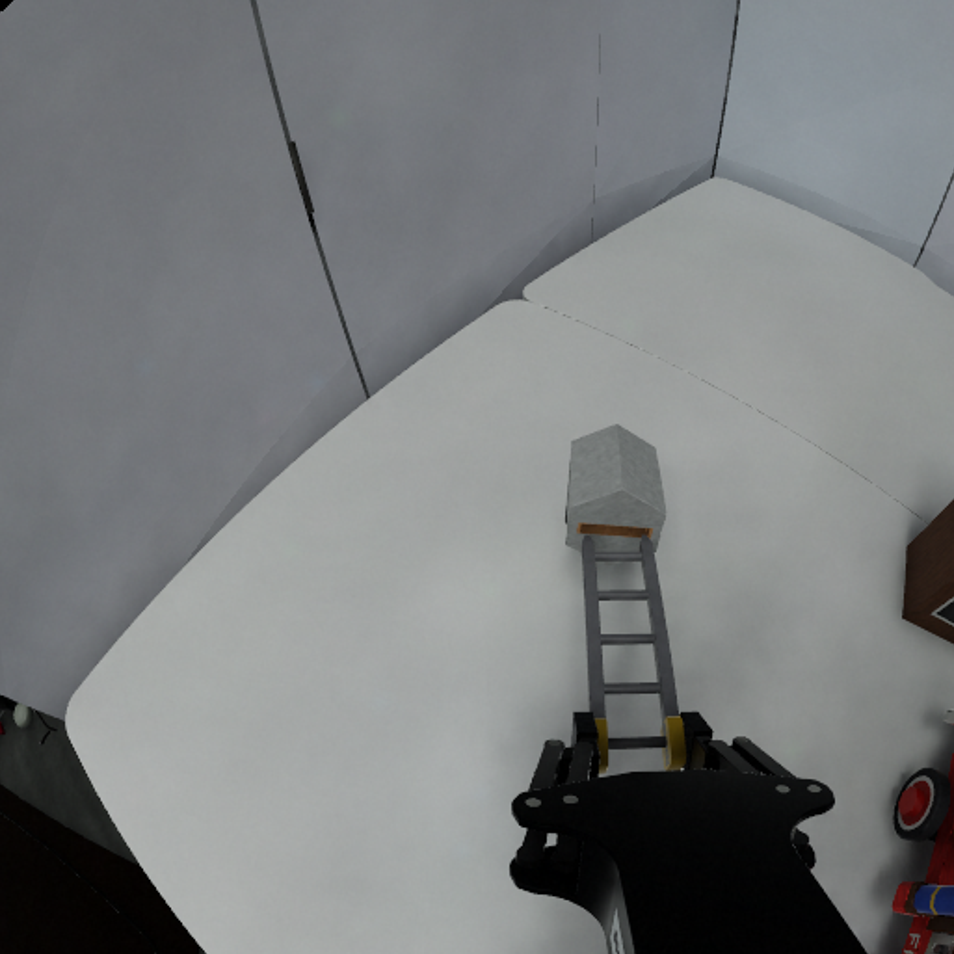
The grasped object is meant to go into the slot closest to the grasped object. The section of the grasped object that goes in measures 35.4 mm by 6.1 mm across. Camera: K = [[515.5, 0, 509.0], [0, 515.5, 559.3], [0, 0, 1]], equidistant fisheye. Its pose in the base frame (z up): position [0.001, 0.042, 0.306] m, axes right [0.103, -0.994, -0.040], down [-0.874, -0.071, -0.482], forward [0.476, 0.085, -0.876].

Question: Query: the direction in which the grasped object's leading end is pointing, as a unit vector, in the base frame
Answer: [0.97, 0.06, -0.22]

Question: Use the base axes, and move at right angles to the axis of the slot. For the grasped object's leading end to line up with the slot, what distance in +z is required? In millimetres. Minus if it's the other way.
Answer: -3.5

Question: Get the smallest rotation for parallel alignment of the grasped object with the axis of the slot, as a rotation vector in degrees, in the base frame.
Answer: [-1, 0, -3]

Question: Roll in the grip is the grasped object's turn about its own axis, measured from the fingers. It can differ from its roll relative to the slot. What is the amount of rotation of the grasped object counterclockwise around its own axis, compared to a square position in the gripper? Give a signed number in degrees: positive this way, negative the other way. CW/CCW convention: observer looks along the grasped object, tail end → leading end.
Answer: 2.4

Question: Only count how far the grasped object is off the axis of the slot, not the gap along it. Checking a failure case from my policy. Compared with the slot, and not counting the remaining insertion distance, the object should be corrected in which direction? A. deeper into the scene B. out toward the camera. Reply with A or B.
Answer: A

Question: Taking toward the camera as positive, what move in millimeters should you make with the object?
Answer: -3.6 mm

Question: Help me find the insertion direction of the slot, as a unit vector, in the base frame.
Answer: [0.98, 0.00, -0.22]
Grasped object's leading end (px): (615, 535)
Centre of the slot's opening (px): (615, 530)
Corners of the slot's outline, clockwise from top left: (581, 523), (650, 528), (647, 537), (580, 532)
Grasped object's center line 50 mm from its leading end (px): (625, 616)
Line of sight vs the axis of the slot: 45.2°
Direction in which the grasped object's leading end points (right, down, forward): [0.05, -0.75, 0.66]
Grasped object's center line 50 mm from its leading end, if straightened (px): (618, 616)
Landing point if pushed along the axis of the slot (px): (615, 525)
